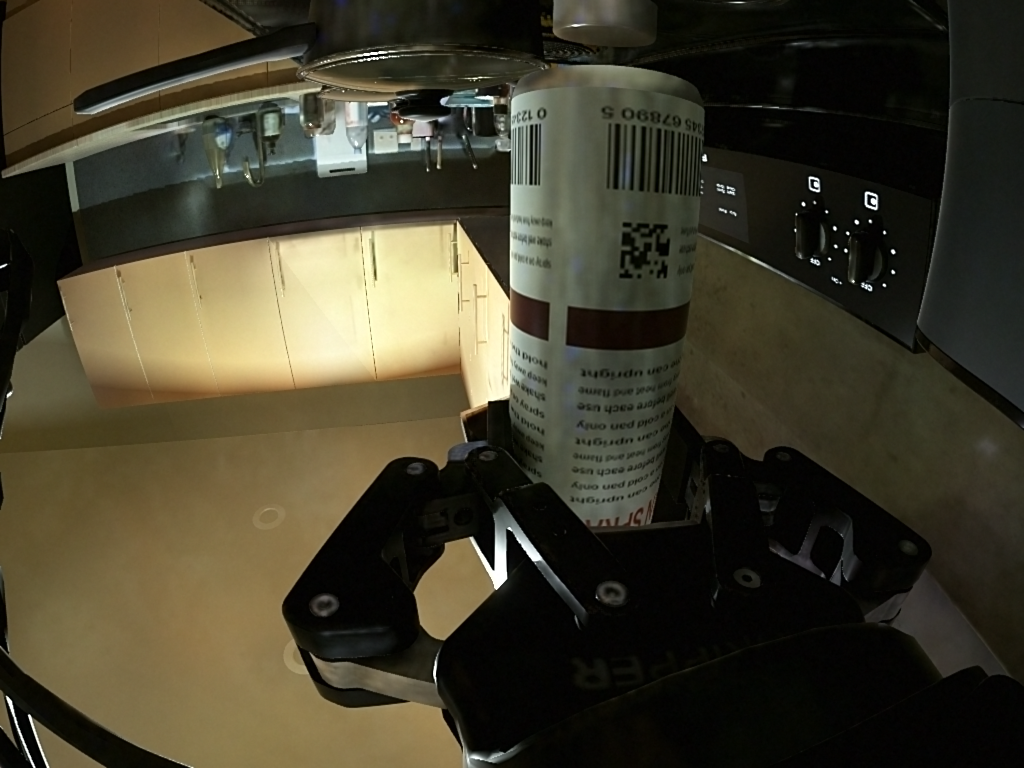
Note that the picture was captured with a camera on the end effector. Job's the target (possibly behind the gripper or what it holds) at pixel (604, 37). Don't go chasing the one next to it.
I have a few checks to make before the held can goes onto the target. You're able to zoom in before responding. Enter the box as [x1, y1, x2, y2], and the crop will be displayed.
[350, 0, 840, 490]
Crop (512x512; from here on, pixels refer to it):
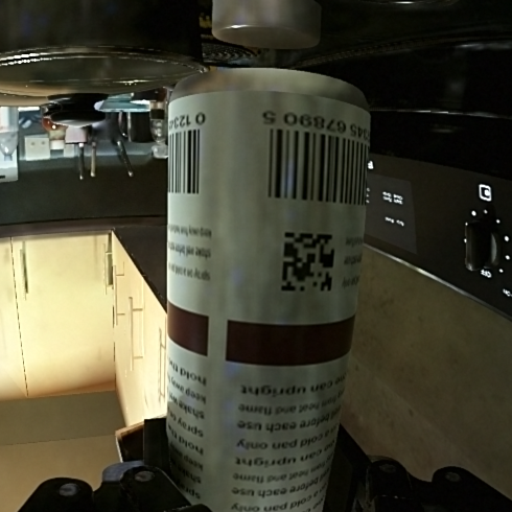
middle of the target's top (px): x=265, y=39
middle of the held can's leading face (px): x=269, y=88
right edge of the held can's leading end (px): x=363, y=97
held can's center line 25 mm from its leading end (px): x=267, y=178
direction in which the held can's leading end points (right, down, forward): [0.01, -0.91, -0.42]
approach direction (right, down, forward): [0.02, -0.86, -0.50]
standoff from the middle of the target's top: 11.6 mm
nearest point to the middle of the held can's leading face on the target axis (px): x=264, y=83
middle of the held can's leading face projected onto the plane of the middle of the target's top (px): x=271, y=48
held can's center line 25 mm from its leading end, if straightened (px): x=265, y=177
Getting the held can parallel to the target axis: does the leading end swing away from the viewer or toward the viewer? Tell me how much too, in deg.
5° toward
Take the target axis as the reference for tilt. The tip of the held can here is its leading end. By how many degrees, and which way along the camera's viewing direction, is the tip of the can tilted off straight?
5° away from the camera
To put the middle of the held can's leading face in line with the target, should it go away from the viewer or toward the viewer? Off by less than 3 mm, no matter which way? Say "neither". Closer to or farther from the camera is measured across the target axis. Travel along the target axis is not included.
toward
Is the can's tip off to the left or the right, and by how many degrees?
The left, 2°
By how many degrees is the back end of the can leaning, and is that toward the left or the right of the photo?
2°, toward the right.
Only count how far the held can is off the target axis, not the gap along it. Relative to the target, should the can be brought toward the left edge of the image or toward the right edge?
It should be brought toward the left edge.
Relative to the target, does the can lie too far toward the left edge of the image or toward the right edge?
It lies too far toward the right edge.
